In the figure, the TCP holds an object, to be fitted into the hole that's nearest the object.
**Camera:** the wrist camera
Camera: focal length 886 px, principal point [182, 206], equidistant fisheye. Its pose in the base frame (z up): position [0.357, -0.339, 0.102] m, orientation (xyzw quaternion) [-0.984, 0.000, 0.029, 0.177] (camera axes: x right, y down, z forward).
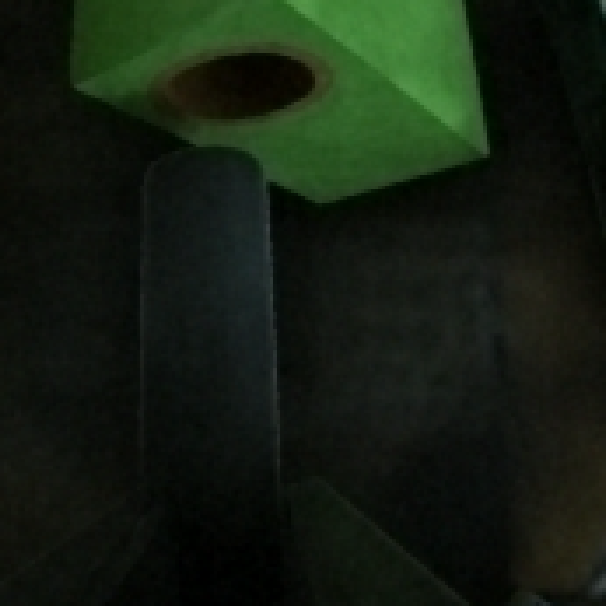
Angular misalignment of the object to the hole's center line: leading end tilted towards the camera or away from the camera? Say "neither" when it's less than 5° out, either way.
neither
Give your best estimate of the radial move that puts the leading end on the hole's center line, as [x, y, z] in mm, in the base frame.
[3.5, 0.1, 3.0]
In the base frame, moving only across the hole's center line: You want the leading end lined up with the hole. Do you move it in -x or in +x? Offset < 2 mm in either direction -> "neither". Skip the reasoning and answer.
+x
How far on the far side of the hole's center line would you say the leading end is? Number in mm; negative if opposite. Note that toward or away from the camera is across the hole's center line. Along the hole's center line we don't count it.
+3.0
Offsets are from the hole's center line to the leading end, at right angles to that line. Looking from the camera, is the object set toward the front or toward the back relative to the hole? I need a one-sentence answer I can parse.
It is set toward the back.
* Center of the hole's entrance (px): [240, 88]
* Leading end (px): [204, 161]
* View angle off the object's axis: 67°
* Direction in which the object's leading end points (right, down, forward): [-0.01, -0.94, 0.35]
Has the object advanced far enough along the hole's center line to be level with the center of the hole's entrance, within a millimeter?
No
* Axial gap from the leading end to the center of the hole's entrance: 5.8 mm
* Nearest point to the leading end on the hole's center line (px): [242, 146]
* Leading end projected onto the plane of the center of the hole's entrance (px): [203, 104]
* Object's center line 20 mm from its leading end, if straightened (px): [208, 380]
